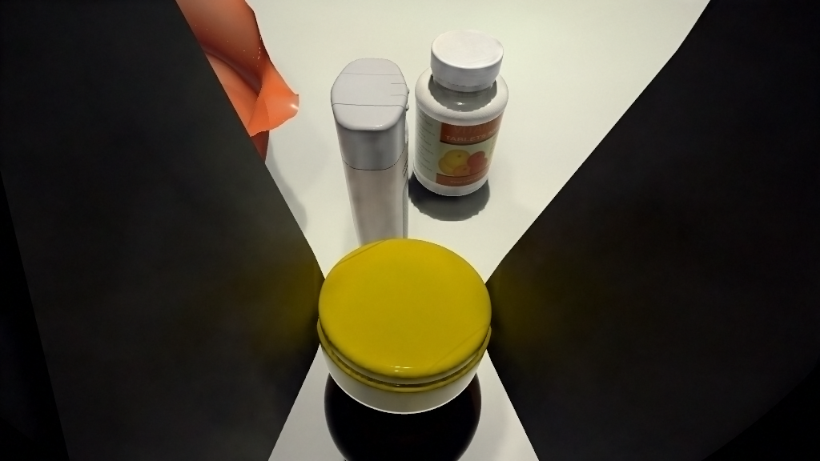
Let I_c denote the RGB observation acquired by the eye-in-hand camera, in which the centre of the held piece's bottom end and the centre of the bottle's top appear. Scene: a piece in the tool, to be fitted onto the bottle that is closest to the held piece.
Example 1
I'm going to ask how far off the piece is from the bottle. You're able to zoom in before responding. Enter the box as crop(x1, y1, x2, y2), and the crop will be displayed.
crop(220, 131, 550, 461)
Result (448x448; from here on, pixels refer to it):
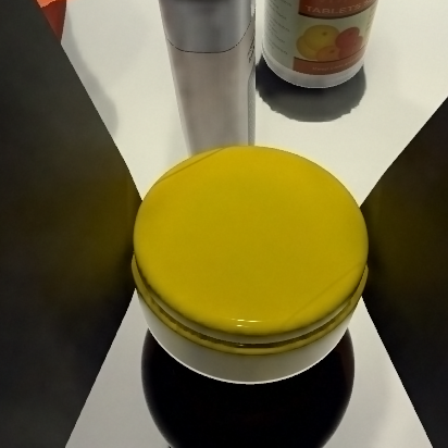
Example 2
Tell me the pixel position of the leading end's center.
(247, 275)
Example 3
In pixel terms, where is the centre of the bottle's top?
(247, 320)
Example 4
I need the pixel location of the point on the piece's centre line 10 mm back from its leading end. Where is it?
(250, 241)
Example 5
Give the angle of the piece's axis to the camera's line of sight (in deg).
34°
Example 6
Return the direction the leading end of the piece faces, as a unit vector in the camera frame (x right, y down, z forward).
[-0.06, 0.75, 0.66]
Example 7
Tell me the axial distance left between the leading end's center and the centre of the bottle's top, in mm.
10 mm
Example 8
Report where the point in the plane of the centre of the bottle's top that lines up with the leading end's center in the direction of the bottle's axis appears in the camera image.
(247, 293)
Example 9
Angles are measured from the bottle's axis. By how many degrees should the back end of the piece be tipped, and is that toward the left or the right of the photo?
3°, toward the left.
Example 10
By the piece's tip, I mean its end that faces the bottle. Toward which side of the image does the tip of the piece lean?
Left
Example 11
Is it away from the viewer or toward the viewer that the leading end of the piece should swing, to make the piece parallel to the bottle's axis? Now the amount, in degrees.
Away, 14°
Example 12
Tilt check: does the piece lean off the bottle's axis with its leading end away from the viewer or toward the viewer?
Toward
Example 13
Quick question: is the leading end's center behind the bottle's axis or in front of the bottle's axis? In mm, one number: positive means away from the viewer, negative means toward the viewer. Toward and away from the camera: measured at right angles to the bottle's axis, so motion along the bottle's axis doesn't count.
5
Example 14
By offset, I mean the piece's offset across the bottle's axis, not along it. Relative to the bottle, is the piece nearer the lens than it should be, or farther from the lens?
Farther
